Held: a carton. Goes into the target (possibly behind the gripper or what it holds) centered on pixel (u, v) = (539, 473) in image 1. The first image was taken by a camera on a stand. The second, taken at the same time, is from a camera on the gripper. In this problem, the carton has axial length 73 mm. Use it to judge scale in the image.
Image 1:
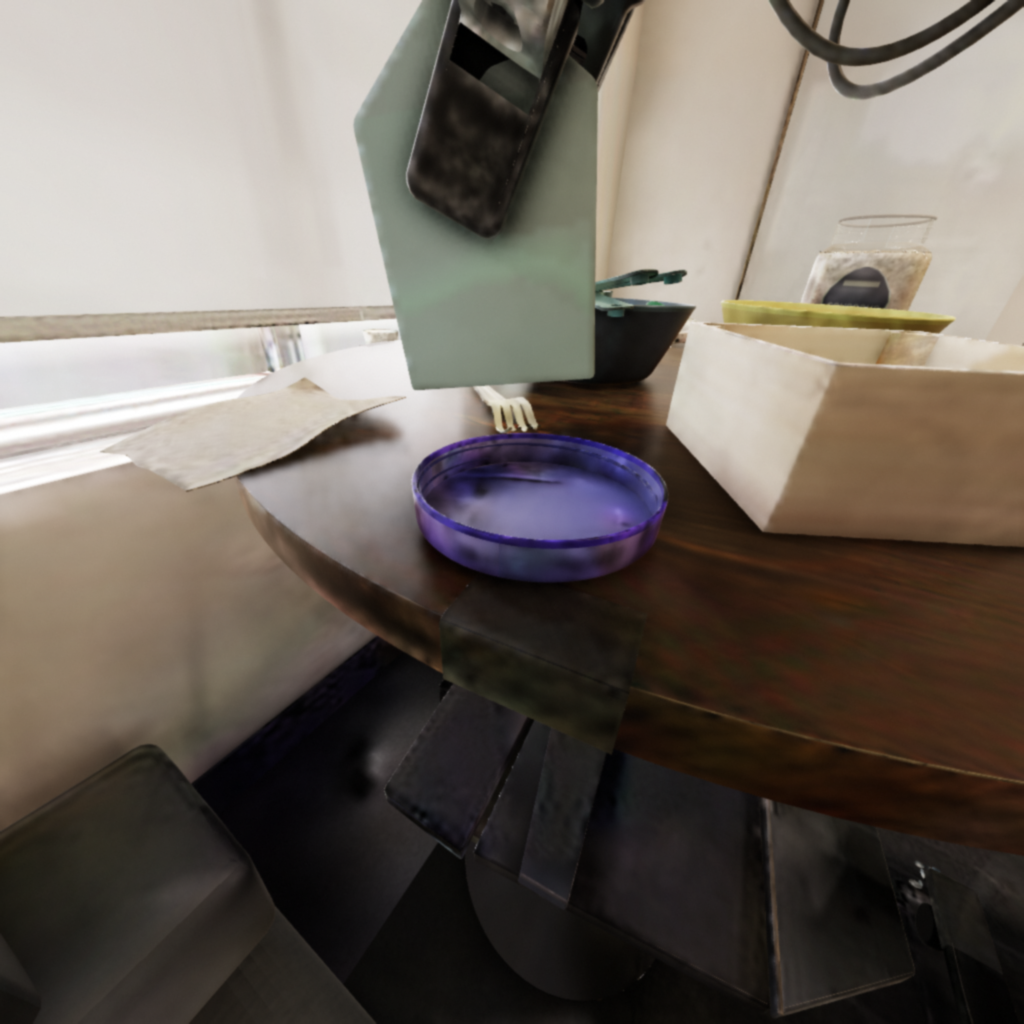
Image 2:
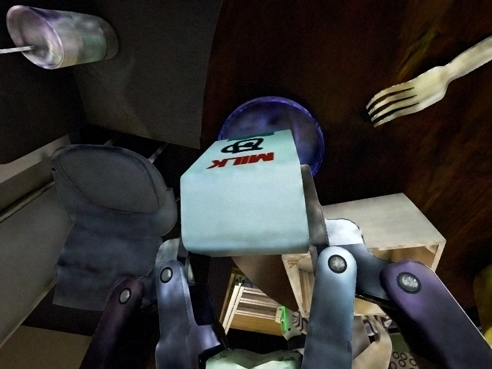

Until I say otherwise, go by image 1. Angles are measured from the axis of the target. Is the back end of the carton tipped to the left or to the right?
left
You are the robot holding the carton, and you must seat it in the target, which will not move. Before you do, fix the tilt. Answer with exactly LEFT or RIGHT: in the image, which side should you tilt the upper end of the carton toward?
RIGHT
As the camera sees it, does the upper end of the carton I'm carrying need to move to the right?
Yes
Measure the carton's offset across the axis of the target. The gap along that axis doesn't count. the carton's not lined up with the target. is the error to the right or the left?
to the left
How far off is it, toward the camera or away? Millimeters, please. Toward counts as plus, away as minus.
+6 mm
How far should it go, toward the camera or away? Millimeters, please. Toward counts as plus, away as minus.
-6 mm
